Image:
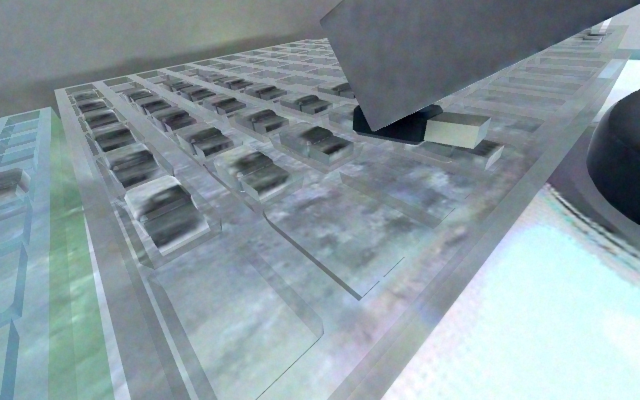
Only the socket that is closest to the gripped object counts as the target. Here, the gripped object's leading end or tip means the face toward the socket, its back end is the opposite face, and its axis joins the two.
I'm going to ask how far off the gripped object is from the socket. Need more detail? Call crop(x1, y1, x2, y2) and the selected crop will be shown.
crop(260, 0, 570, 310)
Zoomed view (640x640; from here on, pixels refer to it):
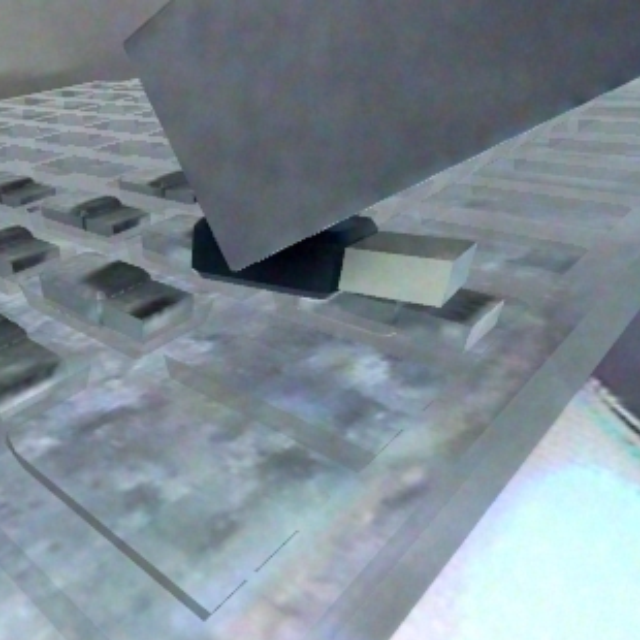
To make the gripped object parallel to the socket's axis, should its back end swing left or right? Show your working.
Leading end at (316, 283)
10 mm back along its center line: (331, 195)
If it were straight, that would be at (328, 198)
The difference has a component of 2.7 px right
At about 9.59 px/mm, that's 2.7 / 9.59 = 0.3 mm
Its back end leans asin(0.3 / 10) = 2° that way, so its leading end points left
Answer: Left
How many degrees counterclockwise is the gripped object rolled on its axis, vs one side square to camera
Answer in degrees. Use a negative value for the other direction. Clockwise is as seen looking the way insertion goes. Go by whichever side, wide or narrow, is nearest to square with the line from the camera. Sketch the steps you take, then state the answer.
Across its leading end, its midline runs from (212, 266) to (450, 306)
Square to the camera, that would run from (198, 274) to (451, 295)
So it's rolled about 20° clockwise
Answer: -20
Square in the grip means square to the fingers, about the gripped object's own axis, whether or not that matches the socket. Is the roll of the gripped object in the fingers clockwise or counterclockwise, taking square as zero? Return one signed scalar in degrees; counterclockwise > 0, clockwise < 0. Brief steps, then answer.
Across its leading end, its midline runs from (212, 266) to (450, 306)
Square in the fingers, that would run from (199, 273) to (452, 296)
So it's rolled about 18° clockwise
Answer: -18
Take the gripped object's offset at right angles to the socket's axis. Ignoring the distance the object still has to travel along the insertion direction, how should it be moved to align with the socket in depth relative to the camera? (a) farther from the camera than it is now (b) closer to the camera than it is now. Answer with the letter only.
a
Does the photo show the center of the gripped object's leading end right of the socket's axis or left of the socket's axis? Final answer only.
Right
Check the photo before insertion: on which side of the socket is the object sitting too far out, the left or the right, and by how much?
The right, 1.7 mm
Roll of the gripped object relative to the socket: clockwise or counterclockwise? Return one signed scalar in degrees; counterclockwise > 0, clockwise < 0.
9
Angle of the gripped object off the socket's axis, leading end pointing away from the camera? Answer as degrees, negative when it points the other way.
-10
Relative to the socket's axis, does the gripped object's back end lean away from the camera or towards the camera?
Away
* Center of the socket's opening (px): (292, 362)
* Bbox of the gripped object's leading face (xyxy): [192, 259, 461, 318]
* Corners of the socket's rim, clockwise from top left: (154, 349), (238, 302), (454, 378), (375, 454)
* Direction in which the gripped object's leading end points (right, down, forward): [0.00, 0.88, 0.48]
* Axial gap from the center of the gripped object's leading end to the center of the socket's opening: 12.6 mm
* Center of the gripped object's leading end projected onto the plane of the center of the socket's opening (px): (304, 371)
